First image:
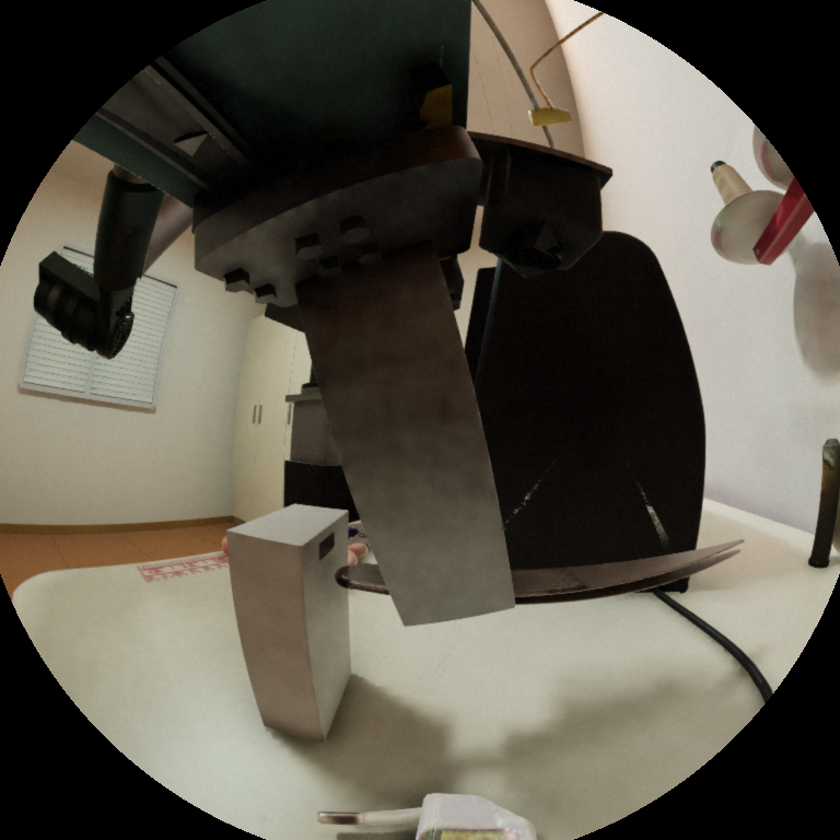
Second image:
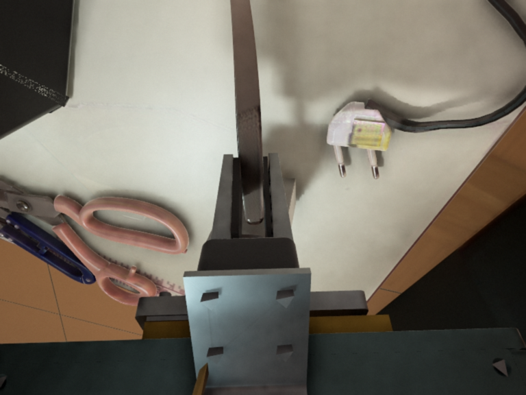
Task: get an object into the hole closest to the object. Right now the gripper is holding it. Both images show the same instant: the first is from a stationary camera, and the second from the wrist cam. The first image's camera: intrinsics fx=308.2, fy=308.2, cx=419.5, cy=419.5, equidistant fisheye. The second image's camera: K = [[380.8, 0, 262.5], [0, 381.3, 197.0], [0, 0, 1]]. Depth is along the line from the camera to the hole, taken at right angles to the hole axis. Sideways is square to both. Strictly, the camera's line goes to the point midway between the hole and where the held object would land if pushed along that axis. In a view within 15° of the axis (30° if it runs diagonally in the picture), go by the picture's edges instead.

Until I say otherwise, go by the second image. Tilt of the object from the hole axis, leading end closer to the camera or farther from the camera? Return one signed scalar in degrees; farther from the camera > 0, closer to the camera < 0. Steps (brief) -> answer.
If it were straight, the object would be seen about 53° from end-on
It's seen about 55° from end-on
Its tail end leans 55 - 53 = 2° farther from the camera, so its leading end points closer to the camera
=> -2
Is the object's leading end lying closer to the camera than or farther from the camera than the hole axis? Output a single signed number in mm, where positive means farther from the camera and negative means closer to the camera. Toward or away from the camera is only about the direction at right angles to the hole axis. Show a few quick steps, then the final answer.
The second image: leading end at (254, 225), hole at (250, 237)
The first image: leading end at (335, 572), hole at (327, 545)
Let g be the gap along the axis, d the offset away from the second image's camera, and s the offset to the right in the second image
s ≈ 2.9 mm
In the second image it looks 5.7 mm out along the axis: 0.78 g + 0.62 d - 0.01 s = 5.7
In the first image it looks 6.7 mm across the axis (down is positive): 0.82 d + 0.57 s = 6.7
Solving: g = 2.5 mm, d = 6.2 mm
=> 6.2
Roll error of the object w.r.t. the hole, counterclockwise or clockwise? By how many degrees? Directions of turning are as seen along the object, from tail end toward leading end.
12° counterclockwise
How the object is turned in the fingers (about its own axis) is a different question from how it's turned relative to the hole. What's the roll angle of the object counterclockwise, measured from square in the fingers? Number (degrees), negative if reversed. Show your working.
Across its leading end, its midline runs from (248, 226) to (261, 225)
Square in the fingers, that would run from (248, 225) to (261, 225)
So it's rolled about 1° counterclockwise
=> 1
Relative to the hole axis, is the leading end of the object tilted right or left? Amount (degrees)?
0°
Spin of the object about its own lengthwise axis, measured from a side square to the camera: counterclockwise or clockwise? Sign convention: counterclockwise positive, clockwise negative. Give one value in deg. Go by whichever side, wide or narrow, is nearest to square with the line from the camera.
-2
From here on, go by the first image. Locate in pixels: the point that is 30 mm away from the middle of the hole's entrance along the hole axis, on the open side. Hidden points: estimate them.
(448, 556)
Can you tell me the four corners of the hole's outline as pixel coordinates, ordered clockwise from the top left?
(318, 544), (334, 530), (334, 546), (319, 562)
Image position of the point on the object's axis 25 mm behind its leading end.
(436, 584)
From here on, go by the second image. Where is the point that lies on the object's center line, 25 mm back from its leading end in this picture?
(251, 182)
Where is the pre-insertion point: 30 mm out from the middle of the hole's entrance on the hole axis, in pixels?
(245, 185)
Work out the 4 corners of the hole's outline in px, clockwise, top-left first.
(238, 233), (263, 235), (261, 241), (236, 239)
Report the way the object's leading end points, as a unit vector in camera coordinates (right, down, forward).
[0.05, 0.85, 0.52]
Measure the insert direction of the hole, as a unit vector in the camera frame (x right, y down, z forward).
[0.06, 0.84, 0.54]
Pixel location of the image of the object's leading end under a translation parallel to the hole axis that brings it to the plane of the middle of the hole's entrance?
(255, 229)
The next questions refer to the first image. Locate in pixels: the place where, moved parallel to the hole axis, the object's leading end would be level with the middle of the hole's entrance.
(325, 571)
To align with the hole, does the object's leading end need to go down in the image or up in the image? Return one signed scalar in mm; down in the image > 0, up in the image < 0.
-6.6
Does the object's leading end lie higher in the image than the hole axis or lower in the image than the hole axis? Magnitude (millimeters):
6.6 mm lower
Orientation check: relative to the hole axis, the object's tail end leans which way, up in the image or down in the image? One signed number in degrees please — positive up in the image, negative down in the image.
-1
